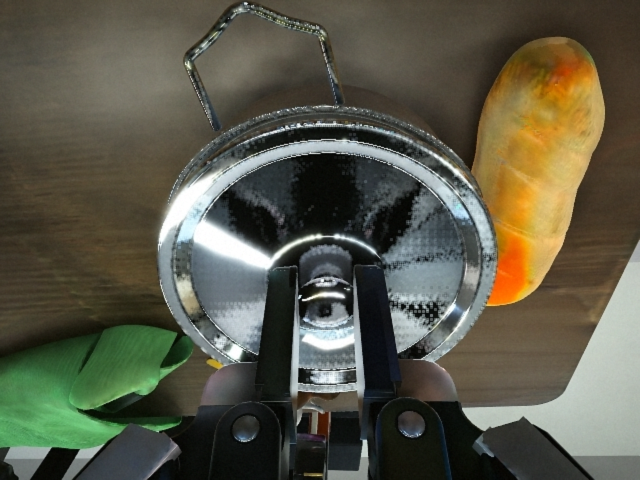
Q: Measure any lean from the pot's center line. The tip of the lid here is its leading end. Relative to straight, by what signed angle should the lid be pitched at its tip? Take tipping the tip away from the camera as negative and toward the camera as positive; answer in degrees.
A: +8.3°
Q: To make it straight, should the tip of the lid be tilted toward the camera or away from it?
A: The tip should be tilted 8.3° toward the camera.
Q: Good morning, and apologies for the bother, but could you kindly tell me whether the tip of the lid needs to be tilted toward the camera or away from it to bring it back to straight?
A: Toward
